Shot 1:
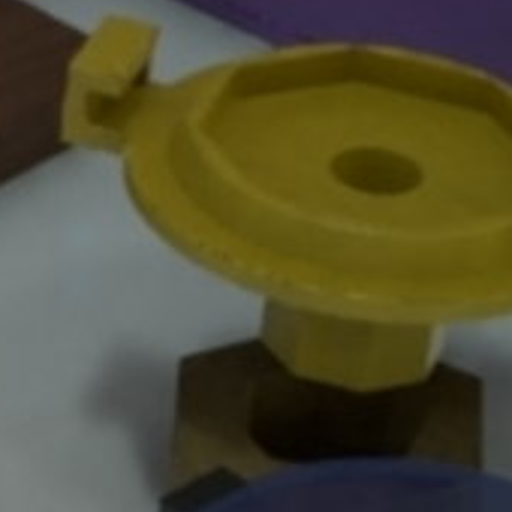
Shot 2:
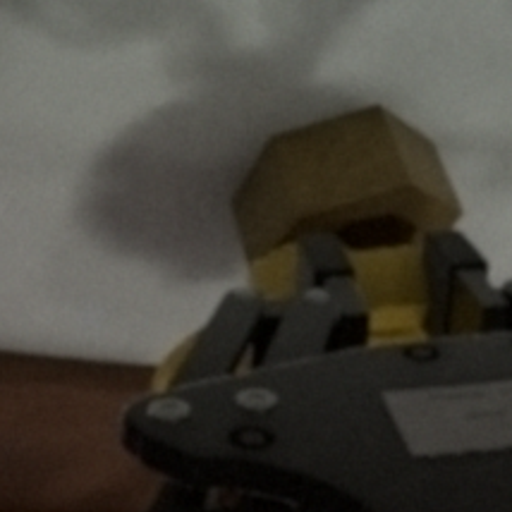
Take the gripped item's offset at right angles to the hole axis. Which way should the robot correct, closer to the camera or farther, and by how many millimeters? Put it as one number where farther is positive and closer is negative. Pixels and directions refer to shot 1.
-14 mm
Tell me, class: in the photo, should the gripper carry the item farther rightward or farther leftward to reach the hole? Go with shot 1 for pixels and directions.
It should carry it farther leftward.
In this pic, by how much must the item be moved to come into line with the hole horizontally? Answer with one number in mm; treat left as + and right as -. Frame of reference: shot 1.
+2 mm
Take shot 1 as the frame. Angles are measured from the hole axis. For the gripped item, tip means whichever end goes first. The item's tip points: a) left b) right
a
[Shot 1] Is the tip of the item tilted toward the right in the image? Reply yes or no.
no
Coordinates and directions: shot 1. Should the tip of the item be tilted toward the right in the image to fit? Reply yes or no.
yes
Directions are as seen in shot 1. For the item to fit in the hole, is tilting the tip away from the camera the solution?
Yes
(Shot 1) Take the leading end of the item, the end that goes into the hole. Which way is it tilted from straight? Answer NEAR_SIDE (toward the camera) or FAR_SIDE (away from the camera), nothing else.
NEAR_SIDE
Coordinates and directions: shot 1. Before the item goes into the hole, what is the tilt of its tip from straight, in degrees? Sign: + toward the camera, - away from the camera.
+4°
